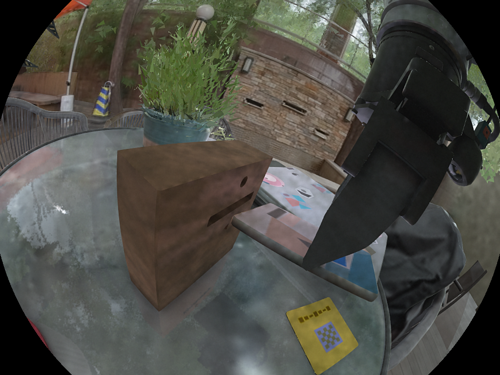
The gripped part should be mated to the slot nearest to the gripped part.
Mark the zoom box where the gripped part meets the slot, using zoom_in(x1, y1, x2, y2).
zoom_in(170, 100, 400, 330)
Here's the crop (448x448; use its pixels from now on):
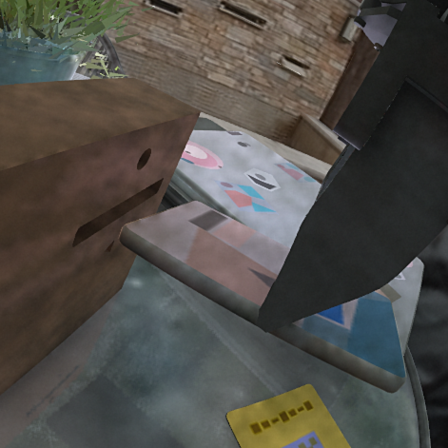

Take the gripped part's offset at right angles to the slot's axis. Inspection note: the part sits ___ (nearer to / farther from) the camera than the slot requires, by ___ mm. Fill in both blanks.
Farther from, 3.5 mm

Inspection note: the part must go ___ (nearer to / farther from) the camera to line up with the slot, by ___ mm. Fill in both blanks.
Nearer to, 3.5 mm

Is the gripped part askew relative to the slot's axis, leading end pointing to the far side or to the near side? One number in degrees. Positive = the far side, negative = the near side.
+9.0

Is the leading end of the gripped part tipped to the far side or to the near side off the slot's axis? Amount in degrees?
far side, 9.0 degrees

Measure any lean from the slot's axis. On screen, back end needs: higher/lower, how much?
Lower, 2.6°

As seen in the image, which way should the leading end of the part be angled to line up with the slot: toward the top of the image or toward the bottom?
top

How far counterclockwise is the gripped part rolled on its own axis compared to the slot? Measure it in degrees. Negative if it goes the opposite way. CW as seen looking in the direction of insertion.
-7.9
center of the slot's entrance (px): (125, 207)
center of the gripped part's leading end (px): (161, 216)
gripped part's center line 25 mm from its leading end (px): (212, 244)
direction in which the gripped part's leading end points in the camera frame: [-0.80, -0.41, 0.44]
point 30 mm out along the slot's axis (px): (185, 246)
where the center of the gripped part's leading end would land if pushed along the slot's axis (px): (134, 198)
